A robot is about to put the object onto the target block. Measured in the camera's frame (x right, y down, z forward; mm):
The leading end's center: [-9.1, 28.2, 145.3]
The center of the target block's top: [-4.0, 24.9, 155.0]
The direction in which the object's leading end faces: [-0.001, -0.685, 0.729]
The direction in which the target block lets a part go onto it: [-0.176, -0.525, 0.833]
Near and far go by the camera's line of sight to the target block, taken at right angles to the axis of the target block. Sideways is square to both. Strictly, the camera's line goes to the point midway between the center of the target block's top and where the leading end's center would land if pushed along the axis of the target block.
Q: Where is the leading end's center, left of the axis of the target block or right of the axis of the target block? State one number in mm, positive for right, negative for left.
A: -6

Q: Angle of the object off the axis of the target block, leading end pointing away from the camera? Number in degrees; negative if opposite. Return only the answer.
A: -10

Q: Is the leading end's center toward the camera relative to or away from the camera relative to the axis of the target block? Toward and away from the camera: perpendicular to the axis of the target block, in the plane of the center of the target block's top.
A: toward

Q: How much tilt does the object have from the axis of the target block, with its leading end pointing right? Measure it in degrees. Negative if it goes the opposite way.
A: 11
